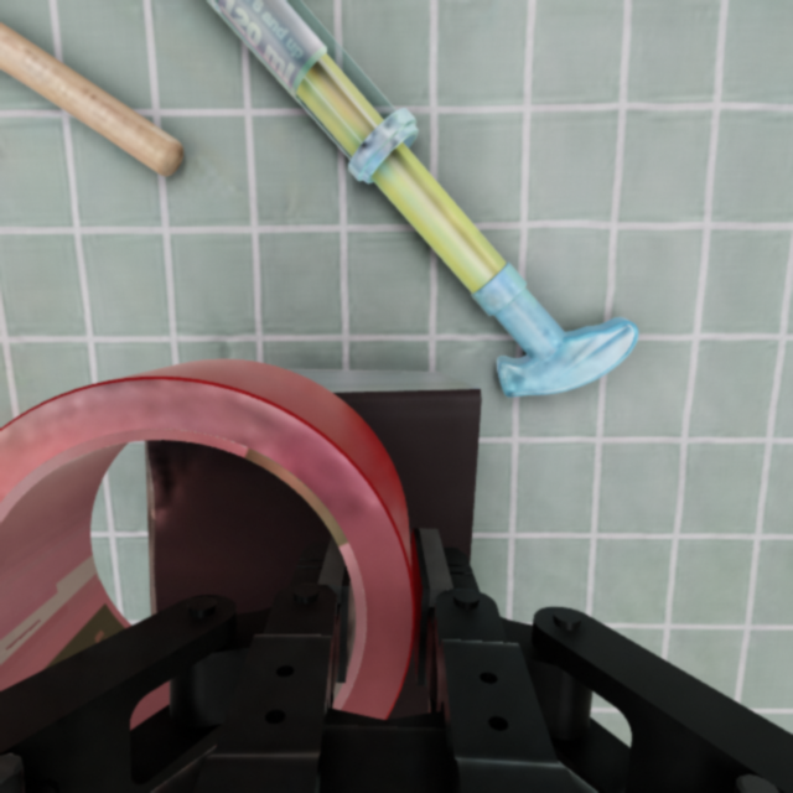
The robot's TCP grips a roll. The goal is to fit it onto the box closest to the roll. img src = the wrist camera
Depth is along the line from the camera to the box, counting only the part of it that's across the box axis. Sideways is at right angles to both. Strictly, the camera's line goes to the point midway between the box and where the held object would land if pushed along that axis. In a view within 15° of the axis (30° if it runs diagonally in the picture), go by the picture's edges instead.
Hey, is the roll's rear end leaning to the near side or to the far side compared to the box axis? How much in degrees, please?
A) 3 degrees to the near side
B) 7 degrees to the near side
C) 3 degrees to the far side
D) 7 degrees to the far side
A
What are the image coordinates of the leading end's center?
(229, 539)
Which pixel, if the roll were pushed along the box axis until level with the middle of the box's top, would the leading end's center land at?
(234, 532)
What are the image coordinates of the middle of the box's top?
(307, 576)
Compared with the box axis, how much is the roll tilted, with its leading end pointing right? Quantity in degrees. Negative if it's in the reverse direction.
-1
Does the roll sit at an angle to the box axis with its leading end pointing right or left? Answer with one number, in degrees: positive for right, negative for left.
-1
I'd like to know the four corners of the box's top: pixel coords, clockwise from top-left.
(137, 383), (483, 398), (458, 746), (155, 732)
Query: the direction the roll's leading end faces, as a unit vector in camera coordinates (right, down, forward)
[-0.03, -0.16, 0.99]
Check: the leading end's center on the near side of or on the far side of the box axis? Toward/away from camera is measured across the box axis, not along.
near side
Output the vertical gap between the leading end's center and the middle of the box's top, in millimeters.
4.6
